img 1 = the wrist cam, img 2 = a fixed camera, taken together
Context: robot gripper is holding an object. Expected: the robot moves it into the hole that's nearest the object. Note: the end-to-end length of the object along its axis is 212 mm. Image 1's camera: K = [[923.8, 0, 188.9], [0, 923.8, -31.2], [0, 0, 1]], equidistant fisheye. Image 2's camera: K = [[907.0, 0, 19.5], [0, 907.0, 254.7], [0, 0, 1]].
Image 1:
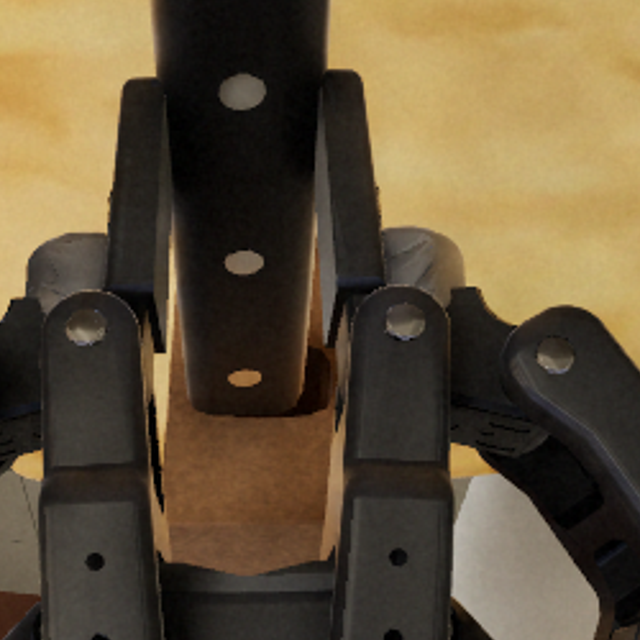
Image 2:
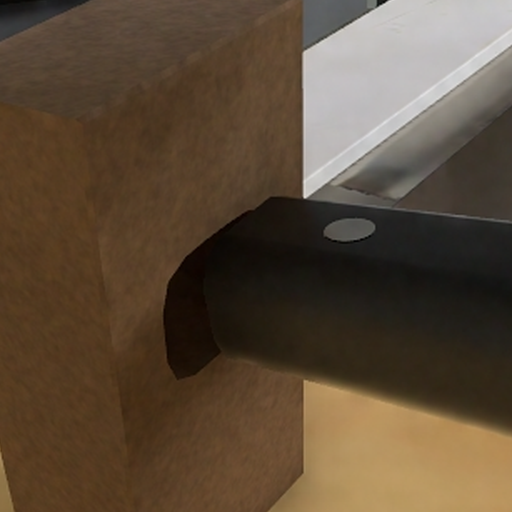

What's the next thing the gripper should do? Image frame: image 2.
Tilt the object's back end 7 deg toward the bottom of the picture and 6 deg further from the camera, pivoting on its leading end. Move the object 4 mm toward the bottom of the picture and 4 mm nearer to the camera. Then slide it straight in.
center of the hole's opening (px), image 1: (271, 380)
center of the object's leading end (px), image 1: (244, 378)
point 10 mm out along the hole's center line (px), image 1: (271, 353)
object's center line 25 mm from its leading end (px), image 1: (243, 319)
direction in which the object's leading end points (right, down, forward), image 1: [0.06, 0.83, 0.56]
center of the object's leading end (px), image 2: (252, 274)
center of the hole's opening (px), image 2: (221, 292)
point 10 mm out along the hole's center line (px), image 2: (278, 312)
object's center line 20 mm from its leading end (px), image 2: (372, 296)
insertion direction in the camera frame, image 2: [-0.69, -0.27, 0.67]
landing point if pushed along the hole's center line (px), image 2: (244, 271)
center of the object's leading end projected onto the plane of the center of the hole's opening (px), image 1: (244, 382)

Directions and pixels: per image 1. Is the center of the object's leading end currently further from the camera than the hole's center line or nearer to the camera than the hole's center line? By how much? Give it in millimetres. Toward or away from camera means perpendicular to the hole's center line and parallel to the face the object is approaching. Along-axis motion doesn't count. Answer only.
nearer, 1 mm

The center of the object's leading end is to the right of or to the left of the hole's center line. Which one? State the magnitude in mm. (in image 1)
left, 6 mm

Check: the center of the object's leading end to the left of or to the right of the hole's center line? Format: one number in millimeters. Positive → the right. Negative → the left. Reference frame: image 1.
-6
